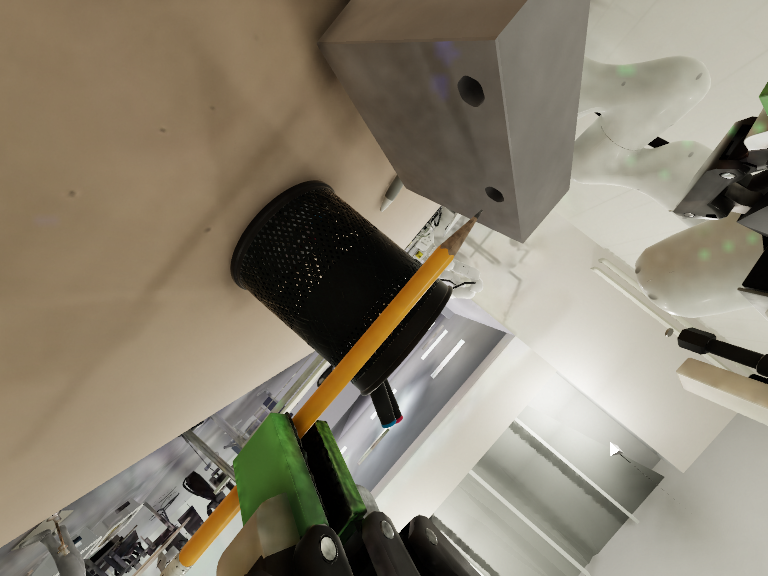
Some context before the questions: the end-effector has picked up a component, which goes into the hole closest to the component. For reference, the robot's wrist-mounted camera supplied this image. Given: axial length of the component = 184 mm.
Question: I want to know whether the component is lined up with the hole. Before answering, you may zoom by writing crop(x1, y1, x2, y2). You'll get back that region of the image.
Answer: crop(410, 150, 540, 280)
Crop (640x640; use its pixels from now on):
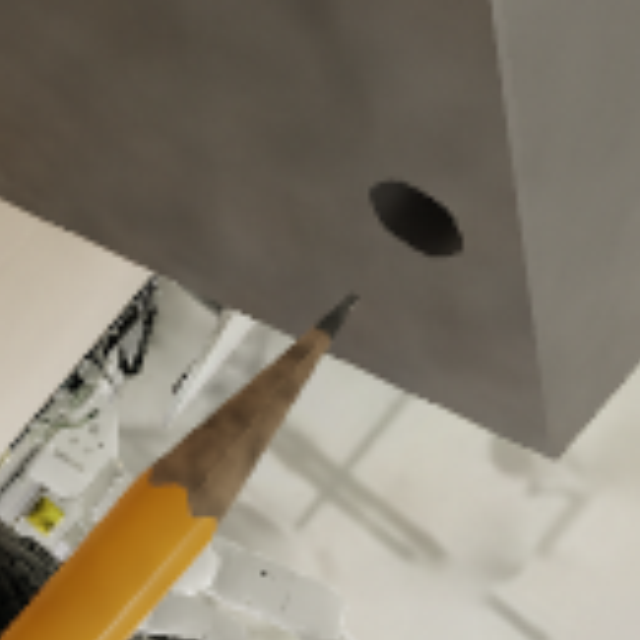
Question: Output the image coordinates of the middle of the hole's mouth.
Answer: (415, 219)
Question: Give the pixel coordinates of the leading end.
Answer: (355, 295)
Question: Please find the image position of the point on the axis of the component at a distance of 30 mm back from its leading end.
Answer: (88, 609)
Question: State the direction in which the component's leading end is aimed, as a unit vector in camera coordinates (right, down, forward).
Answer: [0.65, -0.76, -0.02]
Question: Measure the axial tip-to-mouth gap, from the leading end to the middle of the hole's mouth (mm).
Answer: 5.7 mm
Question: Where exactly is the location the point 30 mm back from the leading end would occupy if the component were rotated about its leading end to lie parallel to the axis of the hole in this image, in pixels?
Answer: (89, 610)
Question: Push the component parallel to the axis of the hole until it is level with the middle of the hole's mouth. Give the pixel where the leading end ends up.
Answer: (405, 235)
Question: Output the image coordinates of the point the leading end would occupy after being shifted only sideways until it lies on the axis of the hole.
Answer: (363, 281)
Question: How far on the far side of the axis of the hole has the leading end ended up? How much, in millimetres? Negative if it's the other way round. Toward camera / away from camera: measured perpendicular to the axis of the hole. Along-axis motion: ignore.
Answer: 2.7
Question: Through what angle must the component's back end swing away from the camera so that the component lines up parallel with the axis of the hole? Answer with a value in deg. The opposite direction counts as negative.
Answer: 0
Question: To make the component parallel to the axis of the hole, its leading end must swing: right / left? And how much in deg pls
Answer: 0°
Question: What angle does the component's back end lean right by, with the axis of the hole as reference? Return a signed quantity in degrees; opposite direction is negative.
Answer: 0
